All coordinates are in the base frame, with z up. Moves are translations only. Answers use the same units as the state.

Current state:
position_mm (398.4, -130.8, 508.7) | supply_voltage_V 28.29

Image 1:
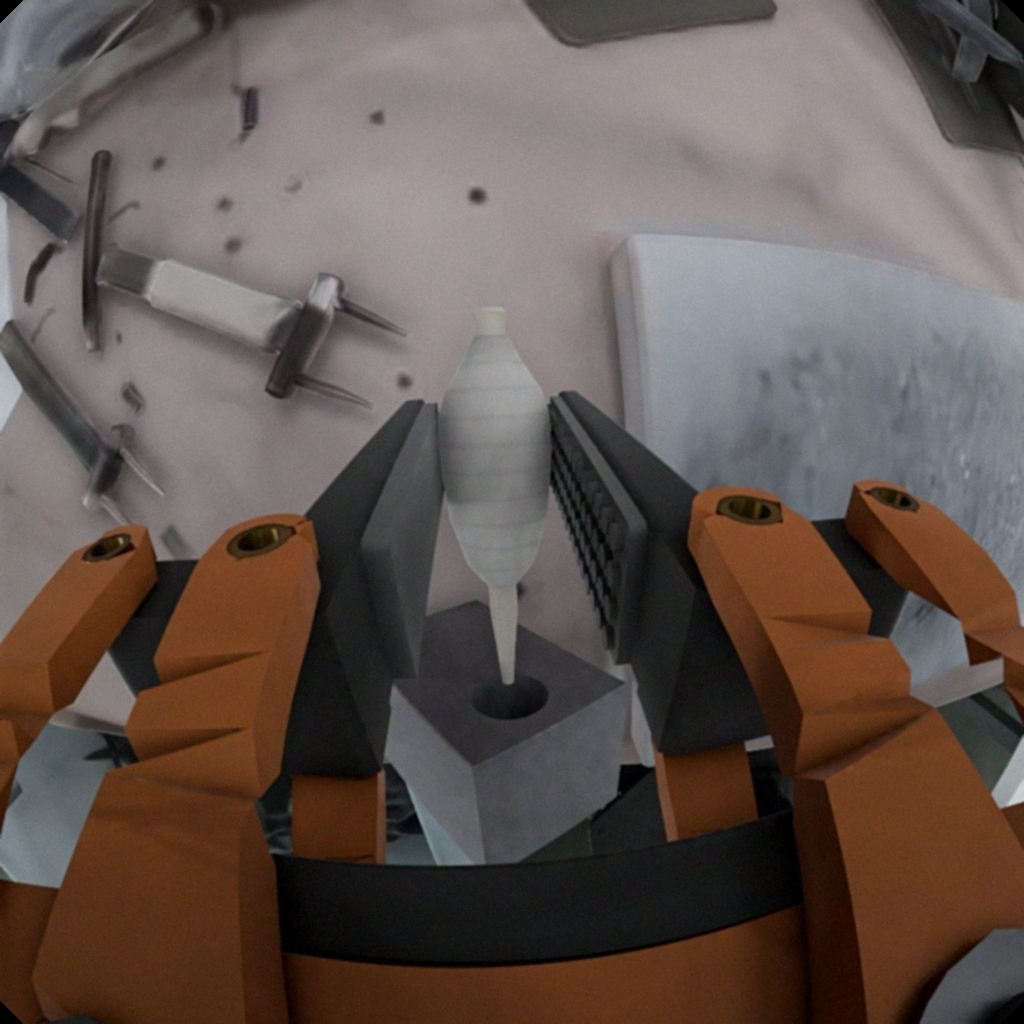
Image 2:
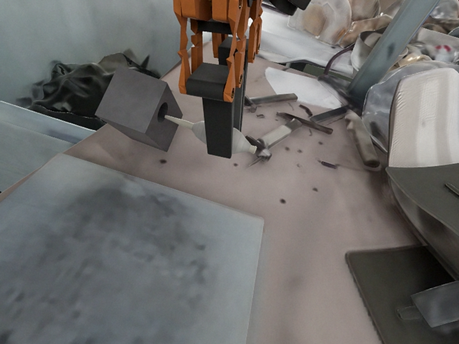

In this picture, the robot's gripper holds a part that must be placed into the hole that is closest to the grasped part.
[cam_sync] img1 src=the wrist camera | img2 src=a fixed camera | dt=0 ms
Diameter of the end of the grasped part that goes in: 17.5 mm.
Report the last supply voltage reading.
28.29 V
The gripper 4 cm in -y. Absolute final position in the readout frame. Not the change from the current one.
(398.4, -170.8, 508.7)
